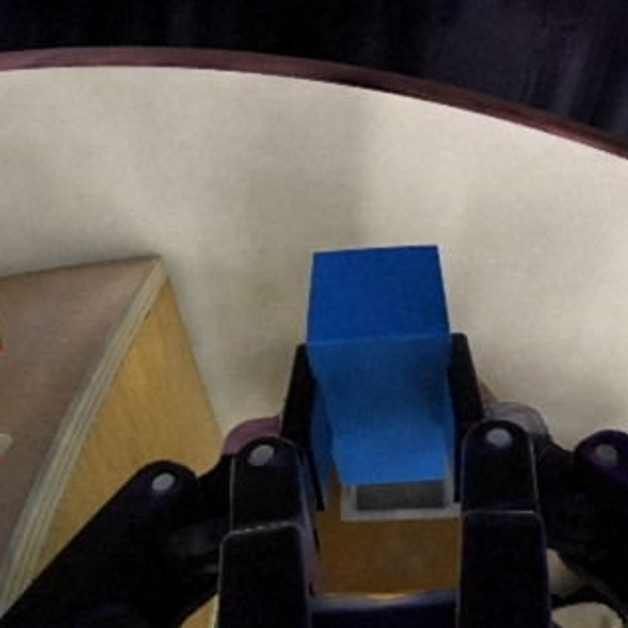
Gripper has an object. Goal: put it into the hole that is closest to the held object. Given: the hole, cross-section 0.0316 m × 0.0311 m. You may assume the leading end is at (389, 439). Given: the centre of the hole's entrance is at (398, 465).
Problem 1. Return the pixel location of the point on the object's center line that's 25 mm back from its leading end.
(385, 387)
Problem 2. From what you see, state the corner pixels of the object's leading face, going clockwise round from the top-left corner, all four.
(341, 402), (434, 396), (443, 479), (340, 486)
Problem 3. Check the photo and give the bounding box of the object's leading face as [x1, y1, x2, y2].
[340, 396, 443, 486]
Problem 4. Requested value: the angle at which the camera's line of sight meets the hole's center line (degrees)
26.3
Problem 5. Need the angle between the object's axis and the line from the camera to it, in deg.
33.0
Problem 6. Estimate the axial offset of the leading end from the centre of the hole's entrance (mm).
18.4
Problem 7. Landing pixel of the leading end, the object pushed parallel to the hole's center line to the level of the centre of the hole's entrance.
(391, 466)
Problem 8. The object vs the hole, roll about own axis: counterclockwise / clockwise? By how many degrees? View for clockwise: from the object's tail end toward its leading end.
1.2° counterclockwise
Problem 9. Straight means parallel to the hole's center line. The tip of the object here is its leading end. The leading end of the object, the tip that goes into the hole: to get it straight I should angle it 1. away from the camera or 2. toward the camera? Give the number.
1
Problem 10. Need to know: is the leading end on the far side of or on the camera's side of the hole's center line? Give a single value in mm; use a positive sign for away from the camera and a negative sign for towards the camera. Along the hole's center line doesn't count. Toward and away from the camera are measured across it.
-0.4
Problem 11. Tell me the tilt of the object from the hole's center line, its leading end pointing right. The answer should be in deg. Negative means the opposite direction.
0.8
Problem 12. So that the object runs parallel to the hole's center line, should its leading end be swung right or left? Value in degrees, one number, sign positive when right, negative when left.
-0.8
